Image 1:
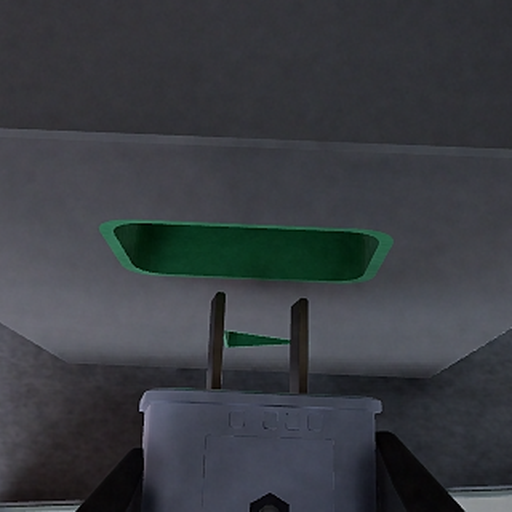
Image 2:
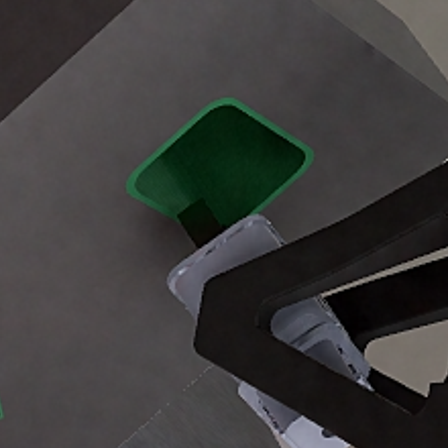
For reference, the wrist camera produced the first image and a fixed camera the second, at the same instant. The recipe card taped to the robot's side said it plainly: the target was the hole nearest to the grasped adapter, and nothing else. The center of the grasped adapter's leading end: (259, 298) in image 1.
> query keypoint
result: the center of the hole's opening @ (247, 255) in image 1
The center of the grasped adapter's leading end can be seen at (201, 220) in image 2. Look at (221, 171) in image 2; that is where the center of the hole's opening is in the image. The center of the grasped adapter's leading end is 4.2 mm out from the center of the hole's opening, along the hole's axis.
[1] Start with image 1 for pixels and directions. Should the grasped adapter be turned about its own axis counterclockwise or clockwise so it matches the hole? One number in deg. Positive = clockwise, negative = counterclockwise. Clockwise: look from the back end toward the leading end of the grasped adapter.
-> -11

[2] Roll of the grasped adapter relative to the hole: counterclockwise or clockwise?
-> clockwise

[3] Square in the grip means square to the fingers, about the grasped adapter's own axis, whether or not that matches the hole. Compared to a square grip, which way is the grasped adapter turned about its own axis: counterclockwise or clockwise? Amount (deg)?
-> 12 degrees clockwise

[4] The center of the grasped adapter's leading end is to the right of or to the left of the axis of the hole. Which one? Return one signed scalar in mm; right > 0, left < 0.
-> +2.1

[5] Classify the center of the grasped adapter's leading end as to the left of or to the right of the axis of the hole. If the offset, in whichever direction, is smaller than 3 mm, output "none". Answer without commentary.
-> none

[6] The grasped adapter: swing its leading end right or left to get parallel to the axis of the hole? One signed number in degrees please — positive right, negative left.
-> +1

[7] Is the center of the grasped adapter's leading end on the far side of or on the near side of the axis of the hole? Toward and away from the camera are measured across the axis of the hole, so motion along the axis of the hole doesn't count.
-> far side

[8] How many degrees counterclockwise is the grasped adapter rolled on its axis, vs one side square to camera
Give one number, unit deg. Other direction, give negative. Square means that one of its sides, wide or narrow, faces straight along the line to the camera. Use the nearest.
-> -11

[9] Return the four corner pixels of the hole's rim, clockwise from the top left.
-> (106, 221), (384, 233), (360, 282), (137, 272)

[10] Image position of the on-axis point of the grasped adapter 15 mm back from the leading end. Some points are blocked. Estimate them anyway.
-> (256, 398)

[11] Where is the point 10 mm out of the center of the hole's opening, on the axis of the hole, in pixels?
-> (243, 323)

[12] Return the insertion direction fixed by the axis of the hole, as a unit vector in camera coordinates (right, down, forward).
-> [0.04, -0.92, 0.40]

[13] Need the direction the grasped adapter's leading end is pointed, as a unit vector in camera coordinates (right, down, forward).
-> [0.02, -0.92, 0.40]

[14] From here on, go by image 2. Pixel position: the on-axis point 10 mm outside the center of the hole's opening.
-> (245, 206)

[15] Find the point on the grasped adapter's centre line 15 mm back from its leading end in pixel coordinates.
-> (236, 274)

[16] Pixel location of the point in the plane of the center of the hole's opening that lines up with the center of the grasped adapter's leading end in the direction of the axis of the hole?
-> (191, 205)

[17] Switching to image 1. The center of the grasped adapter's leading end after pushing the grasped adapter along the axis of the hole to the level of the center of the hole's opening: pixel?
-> (260, 272)
